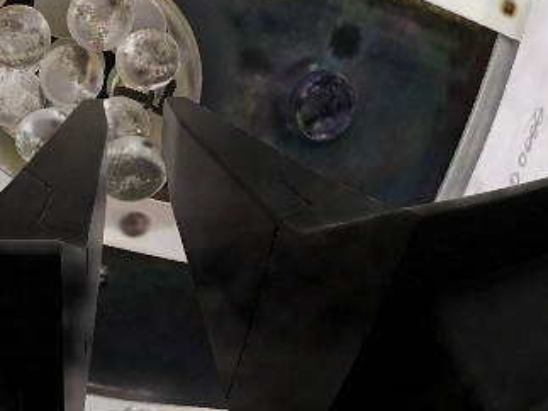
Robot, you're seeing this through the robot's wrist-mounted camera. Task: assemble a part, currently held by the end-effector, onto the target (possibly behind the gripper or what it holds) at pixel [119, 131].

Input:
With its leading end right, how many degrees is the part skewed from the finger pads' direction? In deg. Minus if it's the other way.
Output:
1

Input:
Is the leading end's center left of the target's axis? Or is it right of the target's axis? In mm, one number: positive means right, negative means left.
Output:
0

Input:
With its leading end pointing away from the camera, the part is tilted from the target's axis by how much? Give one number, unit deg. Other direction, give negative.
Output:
-10

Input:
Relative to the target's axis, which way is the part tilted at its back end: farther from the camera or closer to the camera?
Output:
farther

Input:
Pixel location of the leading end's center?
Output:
(130, 167)

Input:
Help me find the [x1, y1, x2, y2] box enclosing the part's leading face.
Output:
[92, 134, 168, 197]

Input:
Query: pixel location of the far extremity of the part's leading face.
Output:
(138, 196)

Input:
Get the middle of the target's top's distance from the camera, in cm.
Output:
14.0 cm

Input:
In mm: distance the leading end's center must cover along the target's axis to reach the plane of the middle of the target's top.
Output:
22 mm

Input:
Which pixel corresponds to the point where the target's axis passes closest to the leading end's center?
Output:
(128, 166)

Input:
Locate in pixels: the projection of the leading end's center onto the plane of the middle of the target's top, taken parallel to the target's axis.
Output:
(121, 132)
